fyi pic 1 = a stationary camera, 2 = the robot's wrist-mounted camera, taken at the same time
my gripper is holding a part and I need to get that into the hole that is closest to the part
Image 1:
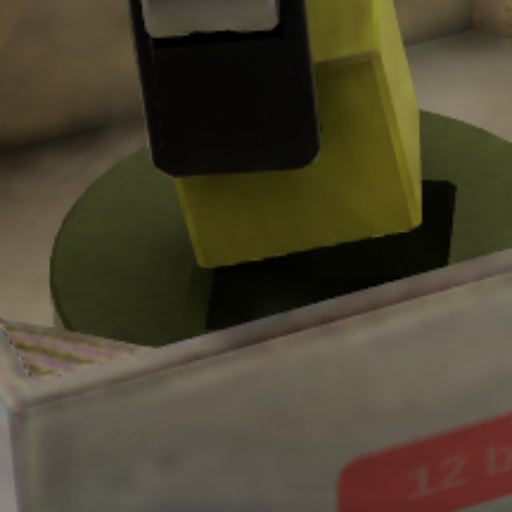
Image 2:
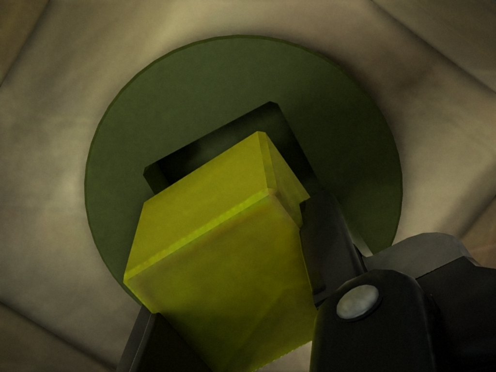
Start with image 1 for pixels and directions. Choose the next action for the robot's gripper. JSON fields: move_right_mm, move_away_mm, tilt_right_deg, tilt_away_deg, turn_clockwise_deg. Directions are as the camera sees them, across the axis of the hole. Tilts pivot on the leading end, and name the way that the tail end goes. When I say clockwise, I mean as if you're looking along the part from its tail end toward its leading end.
{"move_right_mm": 1.1, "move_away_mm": -1.2, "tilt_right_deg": 11, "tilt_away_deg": -4, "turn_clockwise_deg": 5}
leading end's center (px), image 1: [312, 190]
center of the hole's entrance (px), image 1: [322, 253]
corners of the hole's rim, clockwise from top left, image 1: [209, 174], [457, 181], [440, 335], [180, 329]
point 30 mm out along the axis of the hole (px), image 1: [316, 70]
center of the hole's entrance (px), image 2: [243, 199]
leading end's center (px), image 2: [240, 219]
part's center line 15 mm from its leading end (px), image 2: [243, 257]
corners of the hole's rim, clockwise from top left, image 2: [139, 170], [275, 97], [343, 229], [213, 293]
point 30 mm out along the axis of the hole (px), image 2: [240, 245]
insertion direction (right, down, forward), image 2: [0.01, -0.24, 0.97]
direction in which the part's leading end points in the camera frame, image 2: [-0.04, -0.43, 0.90]
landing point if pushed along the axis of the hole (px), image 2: [241, 206]
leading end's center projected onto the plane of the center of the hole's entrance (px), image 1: [314, 248]

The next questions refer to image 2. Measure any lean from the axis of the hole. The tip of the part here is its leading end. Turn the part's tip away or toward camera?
away

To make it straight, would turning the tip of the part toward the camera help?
No
